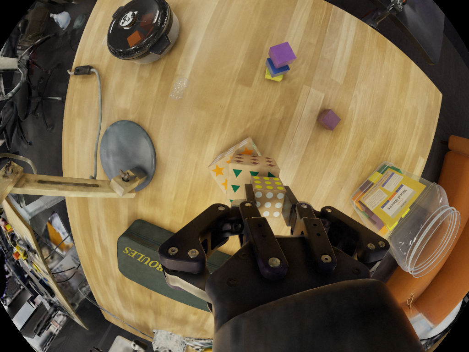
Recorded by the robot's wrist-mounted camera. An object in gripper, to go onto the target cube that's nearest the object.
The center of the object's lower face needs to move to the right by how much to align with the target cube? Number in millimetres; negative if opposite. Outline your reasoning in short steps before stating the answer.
Leading end at [263, 189], target cube at [251, 189]
Gap along the axis ≈ 7.6 mm
Pushed straight on, it lands at [263, 186]
Its miss has a component of 11.7 px to the right
Scale that way ≈ 0.93 px/mm
Offset = 11.7 / 0.93 = 12.6 mm
So: -12.6
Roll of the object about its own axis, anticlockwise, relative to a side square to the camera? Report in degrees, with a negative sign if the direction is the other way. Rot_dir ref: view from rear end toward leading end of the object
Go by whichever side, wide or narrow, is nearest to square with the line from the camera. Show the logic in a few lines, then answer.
Across its leading end, its midline runs from [249, 188] to [277, 190]
Square to the camera, that would run from [249, 193] to [277, 185]
So it's rolled about 22° clockwise
So: -22
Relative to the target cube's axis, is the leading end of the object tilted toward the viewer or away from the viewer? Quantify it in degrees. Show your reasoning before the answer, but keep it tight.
If it were straight, the object would be seen about 23° from end-on
It's seen about 29° from end-on
Its rear end leans 29 - 23 = 6° away from the viewer, so its leading end points toward the viewer
So: toward, 6°
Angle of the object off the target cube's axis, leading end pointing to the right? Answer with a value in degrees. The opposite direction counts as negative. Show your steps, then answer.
Leading end at [263, 189]
20 mm back along its center line: [266, 199]
If it were straight, that would be at [264, 197]
The difference has a component of 1.2 px to the right
At about 1.07 px/mm, that's 1.2 / 1.07 = 1.1 mm
Its rear end leans asin(1.1 / 20) = 3° that way, so its leading end points to the left
So: -3
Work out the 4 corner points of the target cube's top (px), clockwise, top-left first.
[229, 162], [280, 169], [271, 214], [224, 208]
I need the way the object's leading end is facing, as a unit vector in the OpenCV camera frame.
[0.01, -0.39, 0.92]
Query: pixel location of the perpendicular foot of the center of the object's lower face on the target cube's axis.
[251, 192]
